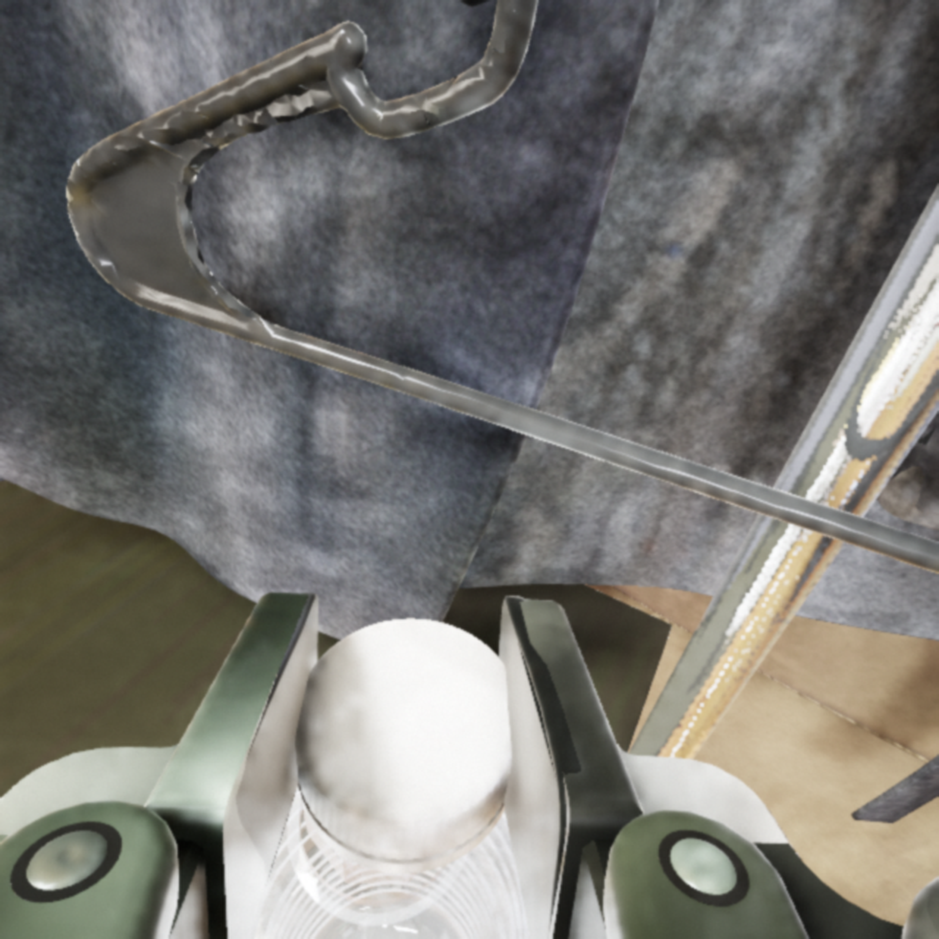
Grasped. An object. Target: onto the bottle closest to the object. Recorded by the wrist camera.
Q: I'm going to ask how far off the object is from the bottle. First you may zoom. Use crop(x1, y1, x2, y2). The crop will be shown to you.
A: crop(190, 579, 550, 939)
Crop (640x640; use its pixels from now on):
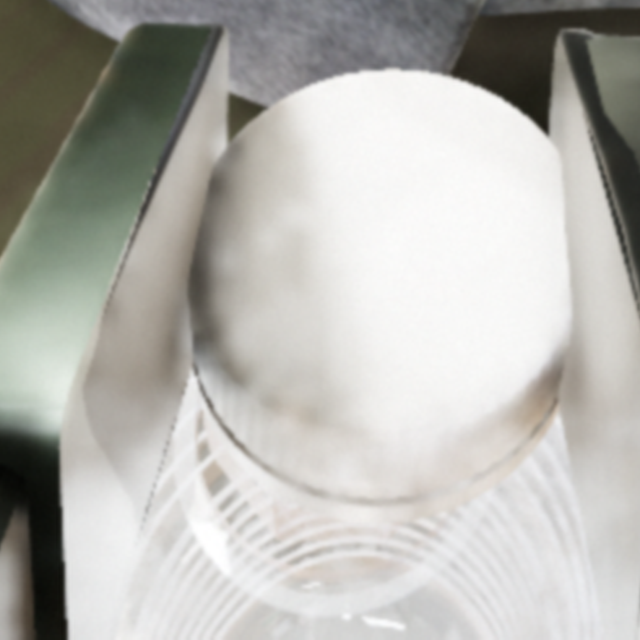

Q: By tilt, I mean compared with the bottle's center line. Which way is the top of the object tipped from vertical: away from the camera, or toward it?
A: away

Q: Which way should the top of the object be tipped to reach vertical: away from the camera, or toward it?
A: toward

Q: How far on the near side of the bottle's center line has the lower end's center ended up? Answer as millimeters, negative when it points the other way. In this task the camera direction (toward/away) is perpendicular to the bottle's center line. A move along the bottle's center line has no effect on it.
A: 2.1

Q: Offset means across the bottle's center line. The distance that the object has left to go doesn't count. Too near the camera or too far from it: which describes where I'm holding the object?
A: Too near the camera.

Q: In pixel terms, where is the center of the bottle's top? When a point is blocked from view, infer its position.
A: x=342, y=359

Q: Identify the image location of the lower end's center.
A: x=387, y=313

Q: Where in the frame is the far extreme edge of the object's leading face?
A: x=387, y=152

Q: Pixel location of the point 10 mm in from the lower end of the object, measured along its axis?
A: x=391, y=236

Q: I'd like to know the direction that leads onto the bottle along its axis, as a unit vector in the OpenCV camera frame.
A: [-0.08, 0.75, 0.66]

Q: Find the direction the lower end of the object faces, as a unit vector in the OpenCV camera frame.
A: [-0.08, 0.80, 0.59]

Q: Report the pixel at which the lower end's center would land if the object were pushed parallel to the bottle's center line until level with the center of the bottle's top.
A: x=384, y=384

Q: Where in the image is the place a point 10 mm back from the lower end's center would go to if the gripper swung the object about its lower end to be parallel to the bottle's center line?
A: x=390, y=247
